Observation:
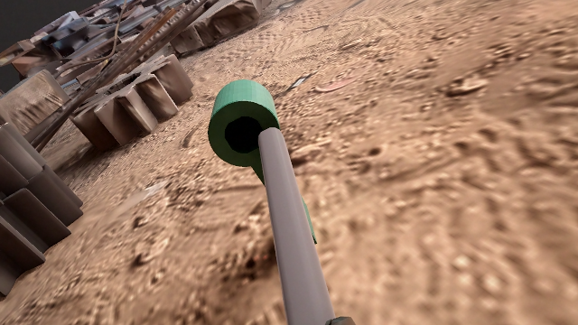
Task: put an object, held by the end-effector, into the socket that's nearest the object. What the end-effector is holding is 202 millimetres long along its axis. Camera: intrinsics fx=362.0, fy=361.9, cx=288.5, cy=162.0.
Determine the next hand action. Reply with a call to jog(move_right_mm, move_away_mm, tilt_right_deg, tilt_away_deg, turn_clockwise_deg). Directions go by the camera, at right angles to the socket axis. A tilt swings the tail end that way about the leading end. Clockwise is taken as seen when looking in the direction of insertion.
jog(-10.2, 1.4, -2, -6, 0)
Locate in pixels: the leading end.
(271, 139)
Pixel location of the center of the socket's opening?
(244, 135)
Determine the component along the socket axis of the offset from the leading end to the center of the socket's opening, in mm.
9.2
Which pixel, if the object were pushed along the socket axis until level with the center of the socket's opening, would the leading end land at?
(269, 130)
